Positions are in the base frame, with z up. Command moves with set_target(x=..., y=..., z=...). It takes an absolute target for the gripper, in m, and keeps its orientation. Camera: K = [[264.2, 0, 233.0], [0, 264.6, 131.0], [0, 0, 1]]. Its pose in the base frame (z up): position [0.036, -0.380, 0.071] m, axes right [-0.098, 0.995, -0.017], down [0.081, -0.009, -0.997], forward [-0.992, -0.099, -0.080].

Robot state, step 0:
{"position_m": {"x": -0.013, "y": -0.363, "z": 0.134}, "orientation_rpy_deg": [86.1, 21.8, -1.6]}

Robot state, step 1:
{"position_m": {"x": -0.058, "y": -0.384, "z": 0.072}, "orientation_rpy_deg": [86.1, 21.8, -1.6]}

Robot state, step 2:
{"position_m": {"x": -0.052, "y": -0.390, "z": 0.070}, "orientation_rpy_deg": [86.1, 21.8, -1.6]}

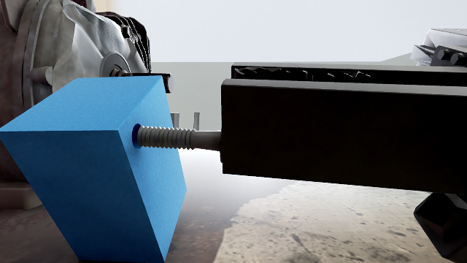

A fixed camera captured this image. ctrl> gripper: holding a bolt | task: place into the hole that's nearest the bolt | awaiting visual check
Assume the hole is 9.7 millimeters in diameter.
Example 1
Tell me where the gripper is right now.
{"x": -0.052, "y": -0.390, "z": 0.070}
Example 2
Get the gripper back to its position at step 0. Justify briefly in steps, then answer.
Now at {"x": -0.052, "y": -0.390, "z": 0.070}
Move by {"x": 0.039, "y": 0.027, "z": 0.064}
x: -0.052 + 0.039 = -0.013
y: -0.390 + 0.027 = -0.363
z: 0.070 + 0.064 = 0.134
Answer: set_target(x=-0.013, y=-0.363, z=0.134)
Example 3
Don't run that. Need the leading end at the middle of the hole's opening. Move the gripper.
set_target(x=-0.053, y=-0.392, z=0.070)
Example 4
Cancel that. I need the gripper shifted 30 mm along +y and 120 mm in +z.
set_target(x=-0.052, y=-0.360, z=0.190)
